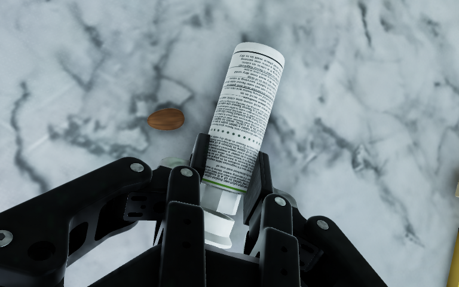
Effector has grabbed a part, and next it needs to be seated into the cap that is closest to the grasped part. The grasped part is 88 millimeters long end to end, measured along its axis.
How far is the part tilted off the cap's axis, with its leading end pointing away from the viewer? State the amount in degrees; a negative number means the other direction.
1

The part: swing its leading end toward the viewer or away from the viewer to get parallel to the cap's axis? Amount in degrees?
Toward, 1°

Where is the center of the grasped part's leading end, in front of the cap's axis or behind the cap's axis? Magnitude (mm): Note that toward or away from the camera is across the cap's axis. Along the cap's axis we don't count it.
Unclear from this view: somewhere between 4.0 mm in front and 18.0 mm behind. I'd look again from closer, or from another side.

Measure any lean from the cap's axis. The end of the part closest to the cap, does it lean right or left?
It leans right.

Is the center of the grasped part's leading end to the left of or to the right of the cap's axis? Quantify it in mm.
Right, 1.8 mm

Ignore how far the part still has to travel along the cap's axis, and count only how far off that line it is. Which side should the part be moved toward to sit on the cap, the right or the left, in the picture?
left
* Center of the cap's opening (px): (209, 210)
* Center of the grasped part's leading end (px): (213, 208)
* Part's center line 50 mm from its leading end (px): (241, 118)
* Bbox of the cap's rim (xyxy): [187, 200, 231, 220]
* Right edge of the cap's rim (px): (231, 219)
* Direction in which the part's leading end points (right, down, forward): [-0.29, 0.95, -0.11]
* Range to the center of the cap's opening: 17.0 cm
